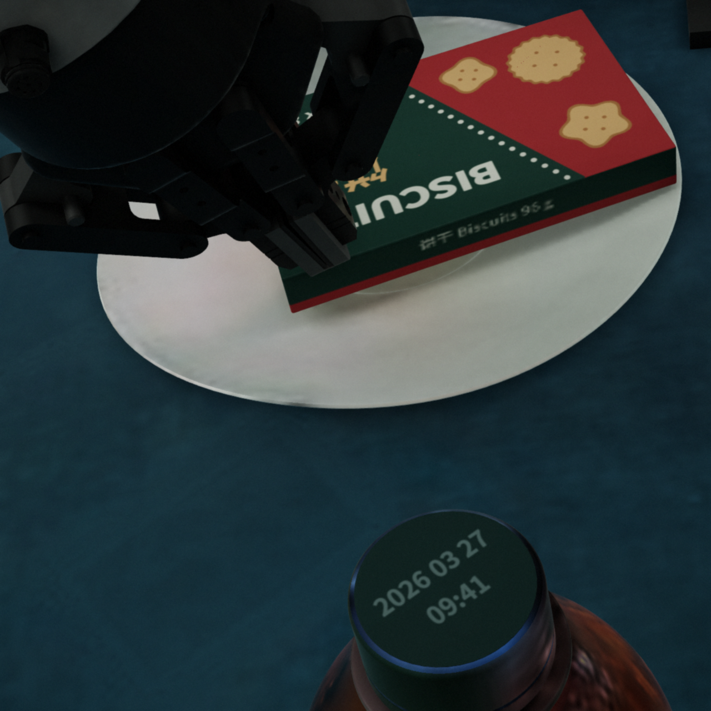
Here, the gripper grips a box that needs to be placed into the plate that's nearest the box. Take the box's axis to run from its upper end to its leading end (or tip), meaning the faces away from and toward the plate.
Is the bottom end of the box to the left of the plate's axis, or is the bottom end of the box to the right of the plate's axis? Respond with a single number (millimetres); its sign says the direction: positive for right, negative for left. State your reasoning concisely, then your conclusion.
Leading end at (448, 170), plate at (378, 189)
Gap along the axis ≈ 2.8 mm
Pushed straight in, it lands at (449, 176)
Its miss has a component of 72.0 px right
Scale that way ≈ 2.72 px/mm
Offset = 72.0 / 2.72 = 26.5 mm
=> 26.5
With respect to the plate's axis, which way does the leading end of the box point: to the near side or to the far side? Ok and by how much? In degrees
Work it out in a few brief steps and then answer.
If it were straight, the box would be seen about 50° from end-on
It's seen about 50° from end-on
Its upper end leans 50 - 50 = 0°
=> 0 degrees
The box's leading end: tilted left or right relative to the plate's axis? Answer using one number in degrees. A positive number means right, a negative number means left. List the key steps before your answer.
Leading end at (448, 170)
10 mm back along its center line: (444, 149)
If it were straight, that would be at (444, 149)
The difference has a component of 0.2 px right
At about 2.77 px/mm, that's 0.2 / 2.77 = 0.1 mm
Its upper end leans asin(0.1 / 10) = 1° that way, so its leading end points left
=> -1
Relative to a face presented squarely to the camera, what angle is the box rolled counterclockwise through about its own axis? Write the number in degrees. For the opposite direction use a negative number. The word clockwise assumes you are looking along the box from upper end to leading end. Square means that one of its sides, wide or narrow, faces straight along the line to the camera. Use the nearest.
12
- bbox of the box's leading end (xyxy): [236, 44, 684, 313]
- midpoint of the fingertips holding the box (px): (393, 60)
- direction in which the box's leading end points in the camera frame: [0.17, 0.67, 0.73]
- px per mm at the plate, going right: 2.7
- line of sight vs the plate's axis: 50 degrees
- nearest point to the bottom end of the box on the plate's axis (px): (377, 184)
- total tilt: 1 degree
